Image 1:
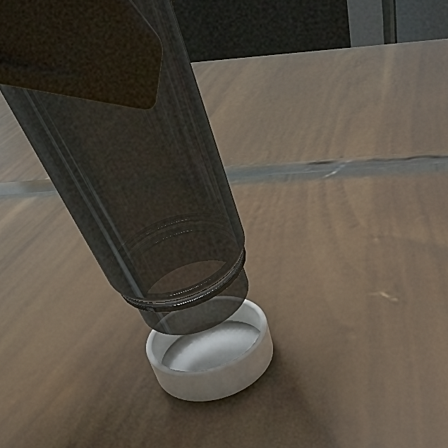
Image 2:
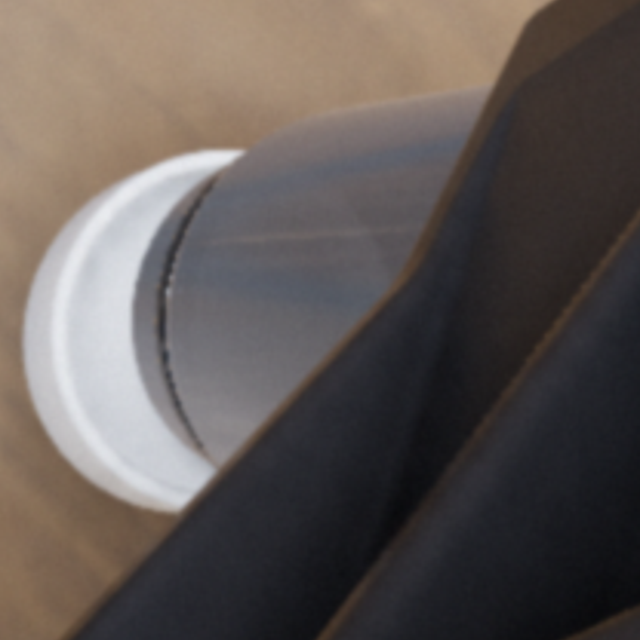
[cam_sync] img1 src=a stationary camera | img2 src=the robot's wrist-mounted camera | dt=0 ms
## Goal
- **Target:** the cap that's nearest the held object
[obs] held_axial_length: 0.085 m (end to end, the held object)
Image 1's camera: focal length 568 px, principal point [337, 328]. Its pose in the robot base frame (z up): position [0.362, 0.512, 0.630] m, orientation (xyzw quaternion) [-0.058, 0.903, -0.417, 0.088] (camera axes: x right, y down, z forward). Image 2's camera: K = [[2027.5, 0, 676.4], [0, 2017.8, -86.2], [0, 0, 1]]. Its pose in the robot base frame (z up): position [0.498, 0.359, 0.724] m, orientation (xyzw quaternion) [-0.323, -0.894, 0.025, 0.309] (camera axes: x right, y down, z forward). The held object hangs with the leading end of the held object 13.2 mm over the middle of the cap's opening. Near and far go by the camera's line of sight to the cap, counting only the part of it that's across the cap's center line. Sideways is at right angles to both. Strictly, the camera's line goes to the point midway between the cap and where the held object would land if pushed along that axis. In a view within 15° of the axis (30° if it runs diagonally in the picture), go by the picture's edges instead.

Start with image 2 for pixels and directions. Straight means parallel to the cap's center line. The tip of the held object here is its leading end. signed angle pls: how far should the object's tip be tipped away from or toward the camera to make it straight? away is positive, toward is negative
+2.4°

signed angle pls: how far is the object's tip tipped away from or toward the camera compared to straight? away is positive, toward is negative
-2.4°

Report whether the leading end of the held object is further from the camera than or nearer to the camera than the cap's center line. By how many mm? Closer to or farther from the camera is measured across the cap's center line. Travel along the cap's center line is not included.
0.3 mm further

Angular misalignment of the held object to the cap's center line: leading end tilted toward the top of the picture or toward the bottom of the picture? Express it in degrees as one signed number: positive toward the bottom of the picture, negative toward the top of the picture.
-5.6

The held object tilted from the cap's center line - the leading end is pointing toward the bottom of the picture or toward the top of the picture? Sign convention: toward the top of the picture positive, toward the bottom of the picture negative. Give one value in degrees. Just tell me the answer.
5.6
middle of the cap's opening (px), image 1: [206, 331]
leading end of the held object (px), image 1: [195, 295]
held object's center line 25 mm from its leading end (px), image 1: [162, 221]
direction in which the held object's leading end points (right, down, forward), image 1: [0.14, 0.69, 0.71]
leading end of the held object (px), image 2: [286, 312]
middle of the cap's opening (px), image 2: [233, 326]
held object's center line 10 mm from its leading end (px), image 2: [334, 313]
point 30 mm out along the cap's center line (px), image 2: [356, 298]
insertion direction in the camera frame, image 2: [-0.54, 0.24, 0.81]
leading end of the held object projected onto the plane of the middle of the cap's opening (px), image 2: [235, 324]
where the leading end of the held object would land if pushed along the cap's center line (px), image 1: [207, 331]
